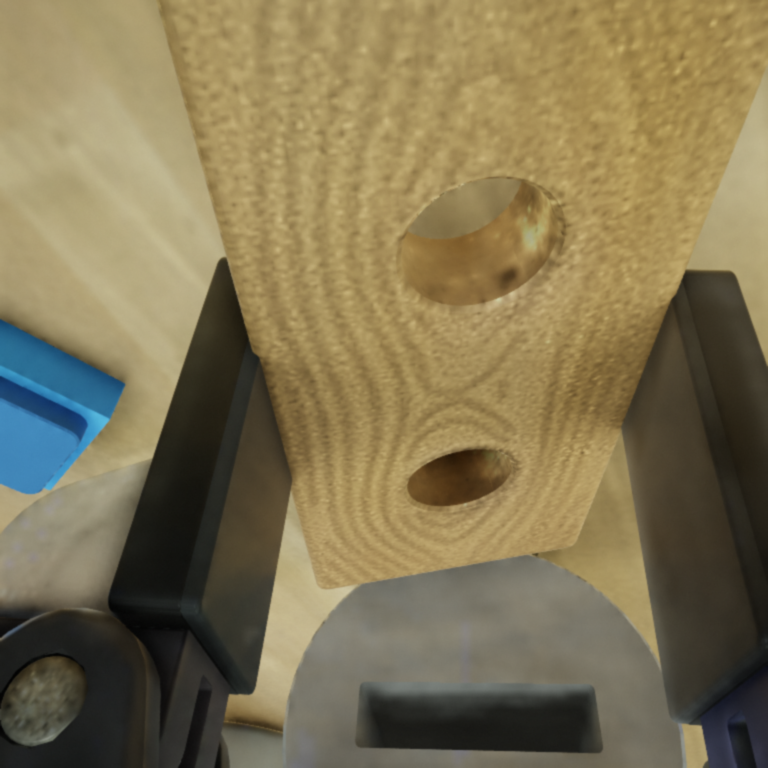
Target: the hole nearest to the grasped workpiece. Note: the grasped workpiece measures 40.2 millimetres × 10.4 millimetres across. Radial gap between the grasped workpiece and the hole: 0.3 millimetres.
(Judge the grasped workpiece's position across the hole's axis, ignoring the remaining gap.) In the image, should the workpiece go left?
No
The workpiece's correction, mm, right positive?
2 mm
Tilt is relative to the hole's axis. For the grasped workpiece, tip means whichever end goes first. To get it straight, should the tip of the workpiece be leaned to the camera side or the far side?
Lean it 6° to the camera side.
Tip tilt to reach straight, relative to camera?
6° toward the camera.
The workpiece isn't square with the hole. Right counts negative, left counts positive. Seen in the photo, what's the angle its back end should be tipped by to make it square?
5°
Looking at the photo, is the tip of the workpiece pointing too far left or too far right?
It's pointing too far left.
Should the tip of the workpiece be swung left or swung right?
It should be swung right.
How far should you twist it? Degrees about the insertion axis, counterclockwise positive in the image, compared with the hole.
-13
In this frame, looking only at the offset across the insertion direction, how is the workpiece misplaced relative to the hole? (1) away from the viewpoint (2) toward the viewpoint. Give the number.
1
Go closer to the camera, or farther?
Closer.
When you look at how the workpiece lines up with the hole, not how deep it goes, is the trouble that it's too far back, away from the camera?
Yes
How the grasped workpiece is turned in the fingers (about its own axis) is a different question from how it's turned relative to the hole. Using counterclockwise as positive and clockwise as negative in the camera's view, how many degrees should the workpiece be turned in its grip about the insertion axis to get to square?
-14°
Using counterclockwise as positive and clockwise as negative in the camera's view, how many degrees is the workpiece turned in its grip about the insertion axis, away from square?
+14°
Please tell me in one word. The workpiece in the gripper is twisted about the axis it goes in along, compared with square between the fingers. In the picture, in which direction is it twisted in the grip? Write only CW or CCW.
CCW
